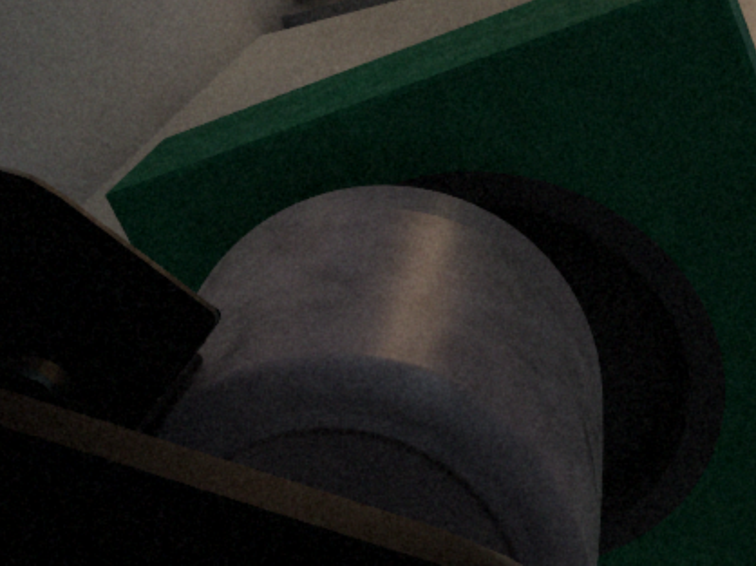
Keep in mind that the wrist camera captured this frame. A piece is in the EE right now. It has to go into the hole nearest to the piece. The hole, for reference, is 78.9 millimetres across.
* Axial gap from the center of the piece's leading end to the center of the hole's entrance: 27.8 mm

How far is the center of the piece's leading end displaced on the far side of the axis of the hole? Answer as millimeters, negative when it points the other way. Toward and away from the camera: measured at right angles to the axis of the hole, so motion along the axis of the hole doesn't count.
-8.9

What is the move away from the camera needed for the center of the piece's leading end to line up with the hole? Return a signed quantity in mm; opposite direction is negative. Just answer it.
+8.9

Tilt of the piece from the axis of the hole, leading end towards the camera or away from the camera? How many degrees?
Away, 19°

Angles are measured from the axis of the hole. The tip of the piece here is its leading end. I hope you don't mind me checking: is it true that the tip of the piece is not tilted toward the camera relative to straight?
Yes
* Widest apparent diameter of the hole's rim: 399 px
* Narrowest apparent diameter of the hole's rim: 332 px
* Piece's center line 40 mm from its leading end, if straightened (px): (325, 548)
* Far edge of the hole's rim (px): (435, 531)
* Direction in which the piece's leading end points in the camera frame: [0.06, -0.07, 1.00]
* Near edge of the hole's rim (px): (543, 213)
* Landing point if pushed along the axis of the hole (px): (415, 318)

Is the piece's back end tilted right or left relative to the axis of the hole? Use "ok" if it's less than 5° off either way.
ok
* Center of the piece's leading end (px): (384, 397)
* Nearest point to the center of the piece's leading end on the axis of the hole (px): (463, 468)
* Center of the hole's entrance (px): (485, 382)
